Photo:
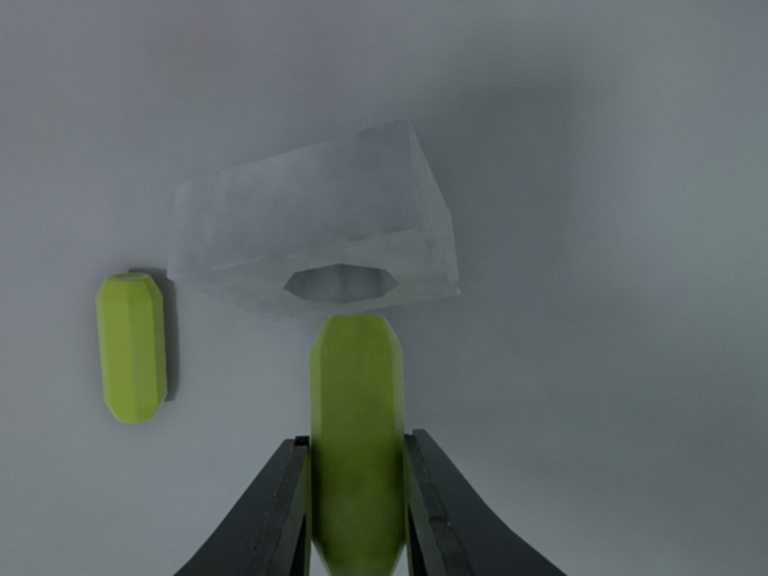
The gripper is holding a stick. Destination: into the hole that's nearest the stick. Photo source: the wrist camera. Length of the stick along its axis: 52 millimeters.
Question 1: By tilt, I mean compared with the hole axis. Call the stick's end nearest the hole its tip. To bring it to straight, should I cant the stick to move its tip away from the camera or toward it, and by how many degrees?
Tip away from the camera, 11°
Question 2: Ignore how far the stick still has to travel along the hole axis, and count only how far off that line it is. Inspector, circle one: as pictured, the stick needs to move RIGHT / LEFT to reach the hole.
Left
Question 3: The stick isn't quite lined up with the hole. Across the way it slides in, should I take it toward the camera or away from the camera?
toward
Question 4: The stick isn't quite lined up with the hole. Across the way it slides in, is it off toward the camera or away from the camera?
away
